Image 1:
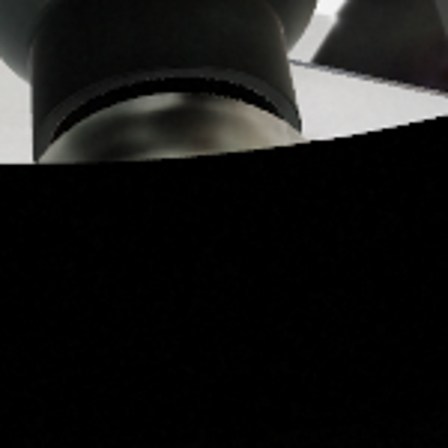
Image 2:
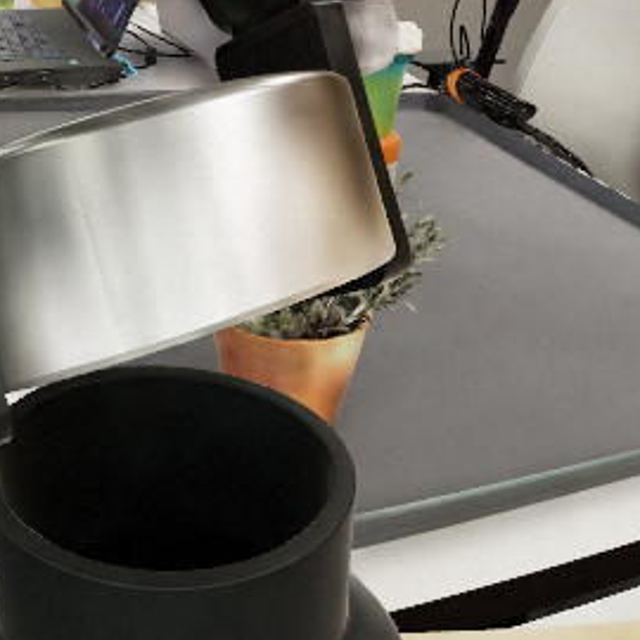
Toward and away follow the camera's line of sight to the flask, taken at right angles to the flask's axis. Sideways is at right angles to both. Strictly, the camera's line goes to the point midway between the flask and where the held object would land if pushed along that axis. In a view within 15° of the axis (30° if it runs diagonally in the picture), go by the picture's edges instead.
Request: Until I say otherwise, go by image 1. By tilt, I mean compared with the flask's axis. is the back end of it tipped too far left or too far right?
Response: left
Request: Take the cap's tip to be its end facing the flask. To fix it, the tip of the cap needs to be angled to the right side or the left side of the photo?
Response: It needs to be angled to the left side.
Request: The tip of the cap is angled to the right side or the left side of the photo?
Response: It is angled to the right side.
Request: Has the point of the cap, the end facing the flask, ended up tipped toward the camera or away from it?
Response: Away from it
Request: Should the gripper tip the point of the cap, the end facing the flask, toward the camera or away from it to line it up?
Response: Toward the camera
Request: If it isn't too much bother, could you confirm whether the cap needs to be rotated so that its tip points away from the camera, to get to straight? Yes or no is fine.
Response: No
